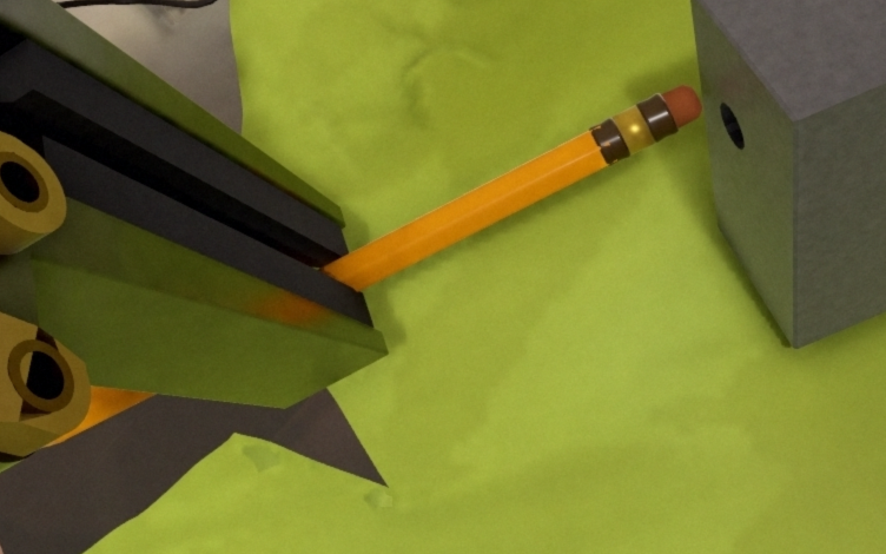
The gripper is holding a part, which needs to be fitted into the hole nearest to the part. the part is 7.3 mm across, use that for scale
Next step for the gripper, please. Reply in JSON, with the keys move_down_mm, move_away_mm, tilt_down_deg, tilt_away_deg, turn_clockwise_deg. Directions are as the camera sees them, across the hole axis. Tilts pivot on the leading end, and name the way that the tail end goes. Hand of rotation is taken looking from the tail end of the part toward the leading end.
{"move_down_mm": 6.5, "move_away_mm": -1.1, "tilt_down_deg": -4, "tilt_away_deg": -6, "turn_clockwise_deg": 0}
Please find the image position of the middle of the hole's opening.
(732, 126)
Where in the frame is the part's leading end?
(697, 97)
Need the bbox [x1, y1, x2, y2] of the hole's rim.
[720, 102, 744, 149]
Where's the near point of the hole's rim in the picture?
(738, 124)
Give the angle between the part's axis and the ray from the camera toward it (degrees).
82°
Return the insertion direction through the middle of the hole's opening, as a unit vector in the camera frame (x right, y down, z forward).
[0.92, -0.39, -0.02]
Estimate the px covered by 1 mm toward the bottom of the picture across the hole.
6.2
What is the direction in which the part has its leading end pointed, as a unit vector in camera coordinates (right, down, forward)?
[0.89, -0.45, -0.12]
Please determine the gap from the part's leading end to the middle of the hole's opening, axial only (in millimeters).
3.0 mm
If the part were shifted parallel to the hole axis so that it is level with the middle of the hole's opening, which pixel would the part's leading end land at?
(714, 90)
